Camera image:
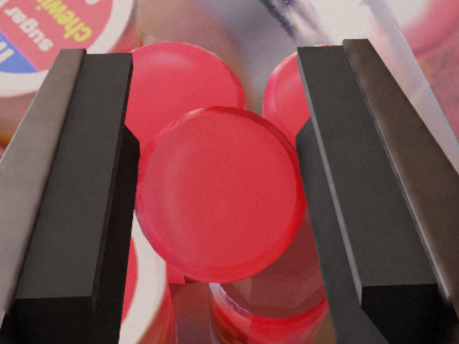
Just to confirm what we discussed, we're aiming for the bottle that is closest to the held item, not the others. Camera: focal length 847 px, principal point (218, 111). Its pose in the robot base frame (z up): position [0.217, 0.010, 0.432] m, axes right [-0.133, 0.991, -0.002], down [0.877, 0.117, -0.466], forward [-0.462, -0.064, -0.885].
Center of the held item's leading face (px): (219, 203)
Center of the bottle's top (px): (281, 225)
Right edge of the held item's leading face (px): (297, 211)
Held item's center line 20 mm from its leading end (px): (219, 187)
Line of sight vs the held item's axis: 7°
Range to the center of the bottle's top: 16.4 cm
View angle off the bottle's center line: 20°
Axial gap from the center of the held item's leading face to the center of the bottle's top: 7 mm
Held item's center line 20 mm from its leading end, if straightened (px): (219, 158)
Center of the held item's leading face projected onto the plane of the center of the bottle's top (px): (219, 217)
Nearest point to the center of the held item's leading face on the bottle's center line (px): (283, 211)

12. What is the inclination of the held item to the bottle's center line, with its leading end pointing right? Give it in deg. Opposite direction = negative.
-2

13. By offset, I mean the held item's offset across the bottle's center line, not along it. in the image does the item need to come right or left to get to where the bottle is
right

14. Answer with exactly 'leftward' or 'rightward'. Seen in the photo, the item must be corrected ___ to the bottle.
rightward

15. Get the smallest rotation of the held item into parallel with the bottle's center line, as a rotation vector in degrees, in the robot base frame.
[2, -14, 0]

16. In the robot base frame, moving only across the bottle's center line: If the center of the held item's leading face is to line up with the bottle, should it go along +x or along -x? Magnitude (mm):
0 mm

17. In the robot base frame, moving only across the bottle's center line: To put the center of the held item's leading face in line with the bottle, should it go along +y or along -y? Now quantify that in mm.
+y, 12 mm

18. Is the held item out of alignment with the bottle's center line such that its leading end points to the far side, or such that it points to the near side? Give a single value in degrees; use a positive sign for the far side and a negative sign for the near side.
14

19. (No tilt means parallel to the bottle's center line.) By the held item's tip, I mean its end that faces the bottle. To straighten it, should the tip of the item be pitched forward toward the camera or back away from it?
The tip should be pitched forward toward the camera.

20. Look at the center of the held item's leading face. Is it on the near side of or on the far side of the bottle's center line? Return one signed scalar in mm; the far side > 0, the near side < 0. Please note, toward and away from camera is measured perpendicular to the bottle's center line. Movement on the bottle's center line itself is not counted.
0

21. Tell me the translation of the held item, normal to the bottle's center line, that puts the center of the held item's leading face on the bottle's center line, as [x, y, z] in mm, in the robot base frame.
[0.0, 11.9, 0.0]
